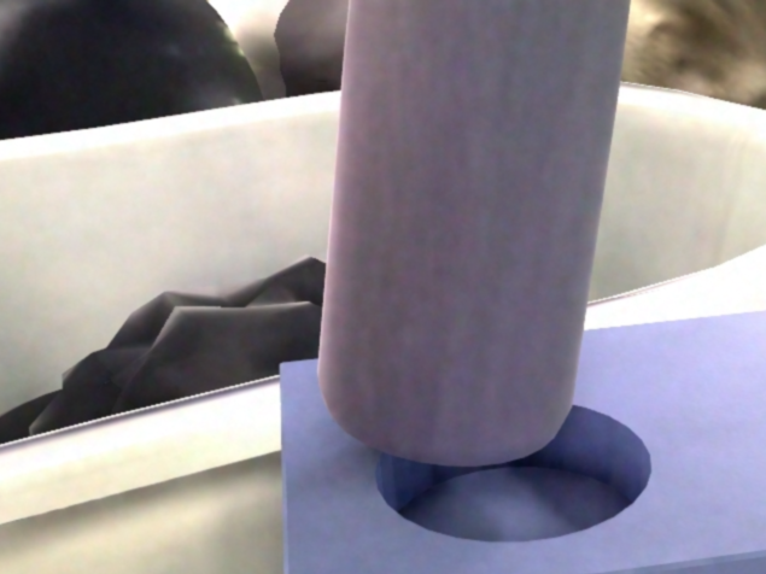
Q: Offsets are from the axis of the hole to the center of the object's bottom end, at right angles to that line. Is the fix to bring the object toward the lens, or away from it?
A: Toward the lens, 10.0 mm.
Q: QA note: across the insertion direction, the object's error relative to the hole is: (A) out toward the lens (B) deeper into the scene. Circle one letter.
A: B
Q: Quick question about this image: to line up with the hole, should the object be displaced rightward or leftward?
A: It should be displaced rightward.
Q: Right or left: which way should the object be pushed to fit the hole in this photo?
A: It should be pushed to the right.
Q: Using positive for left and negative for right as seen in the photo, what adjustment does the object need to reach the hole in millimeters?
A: -9.7 mm
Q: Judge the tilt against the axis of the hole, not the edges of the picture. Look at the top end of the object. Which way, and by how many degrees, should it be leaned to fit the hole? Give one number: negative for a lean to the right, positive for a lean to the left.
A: +9.5°
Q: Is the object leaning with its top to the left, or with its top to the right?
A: Top to the right
